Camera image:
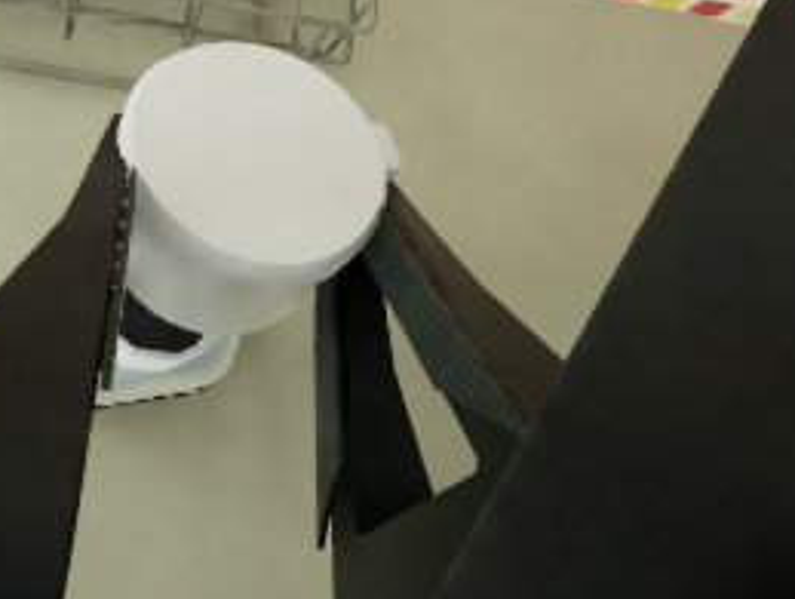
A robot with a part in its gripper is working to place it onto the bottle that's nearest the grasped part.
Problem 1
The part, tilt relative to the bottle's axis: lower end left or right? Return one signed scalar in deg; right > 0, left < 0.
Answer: -4
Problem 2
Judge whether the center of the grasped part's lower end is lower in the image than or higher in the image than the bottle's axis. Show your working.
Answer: Lower end at [211, 229], bottle at [165, 272]
Gap along the axis ≈ 19.4 mm
Pushed straight on, it lands at [194, 253]
Its miss has a component of 19.9 px toward the top of the picture
Scale that way ≈ 4.53 px/mm
Offset = 19.9 / 4.53 = 4.4 mm
Answer: higher
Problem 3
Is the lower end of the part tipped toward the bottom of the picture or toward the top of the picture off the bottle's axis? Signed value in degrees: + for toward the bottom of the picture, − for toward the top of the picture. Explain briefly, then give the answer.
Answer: Lower end at [211, 229]
30 mm back along its center line: [259, 145]
If it were straight, that would be at [249, 177]
The difference has a component of 34.8 px toward the top of the picture
At about 5.89 px/mm, that's 34.8 / 5.89 = 5.9 mm
Its back end leans asin(5.9 / 30) = 11° that way, so its lower end points toward the bottom of the picture
Answer: 11
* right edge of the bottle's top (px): [247, 275]
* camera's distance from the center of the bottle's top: 15.1 cm
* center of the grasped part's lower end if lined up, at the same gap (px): [179, 250]
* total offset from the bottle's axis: 7.8 mm
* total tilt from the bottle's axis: 12°
